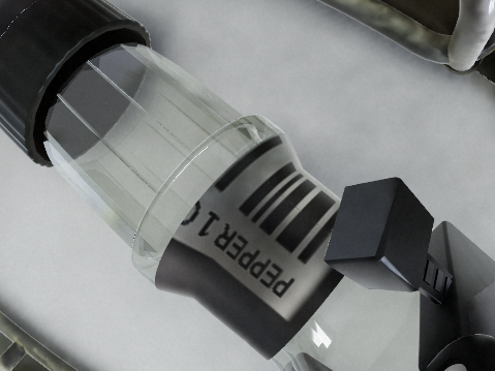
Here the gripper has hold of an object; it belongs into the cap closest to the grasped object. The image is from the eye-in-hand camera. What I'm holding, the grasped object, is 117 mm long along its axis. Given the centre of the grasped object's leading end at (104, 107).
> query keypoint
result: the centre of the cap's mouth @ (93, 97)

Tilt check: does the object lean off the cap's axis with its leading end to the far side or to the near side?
far side
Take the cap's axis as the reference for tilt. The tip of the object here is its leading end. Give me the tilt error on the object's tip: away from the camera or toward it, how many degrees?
Away from the camera, 8°
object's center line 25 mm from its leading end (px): (169, 167)
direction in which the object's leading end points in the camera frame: [-0.78, -0.63, -0.02]
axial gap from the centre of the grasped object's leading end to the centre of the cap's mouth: 0.47 cm
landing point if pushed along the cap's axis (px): (92, 97)
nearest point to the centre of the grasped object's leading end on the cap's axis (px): (105, 107)
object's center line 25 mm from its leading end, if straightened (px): (176, 165)
